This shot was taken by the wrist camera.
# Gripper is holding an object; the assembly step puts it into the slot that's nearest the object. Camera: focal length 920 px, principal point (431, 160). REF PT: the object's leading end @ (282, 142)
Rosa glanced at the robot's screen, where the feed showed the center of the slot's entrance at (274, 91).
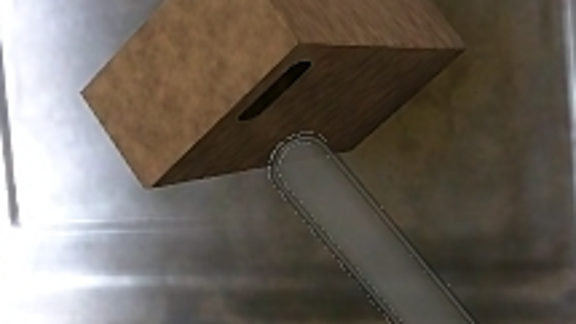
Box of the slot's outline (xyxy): [233, 61, 316, 121]
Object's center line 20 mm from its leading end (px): (363, 237)
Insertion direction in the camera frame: [-0.58, -0.80, 0.16]
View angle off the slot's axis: 71.7°
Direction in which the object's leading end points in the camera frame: [-0.65, -0.75, 0.13]
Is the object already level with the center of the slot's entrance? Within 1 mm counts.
No
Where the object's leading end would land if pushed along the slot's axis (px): (254, 101)
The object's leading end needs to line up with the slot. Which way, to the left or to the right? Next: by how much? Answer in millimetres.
Right, 3.6 mm
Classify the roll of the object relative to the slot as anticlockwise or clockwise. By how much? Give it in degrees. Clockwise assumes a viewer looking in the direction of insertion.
Clockwise, 25.4°
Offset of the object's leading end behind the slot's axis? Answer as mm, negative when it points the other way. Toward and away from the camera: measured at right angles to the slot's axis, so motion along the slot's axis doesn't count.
-1.5
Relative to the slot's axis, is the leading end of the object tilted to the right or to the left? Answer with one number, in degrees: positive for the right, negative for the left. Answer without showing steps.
-4.9
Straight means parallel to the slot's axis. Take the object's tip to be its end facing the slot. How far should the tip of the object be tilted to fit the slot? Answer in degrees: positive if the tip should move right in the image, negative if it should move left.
+4.9°
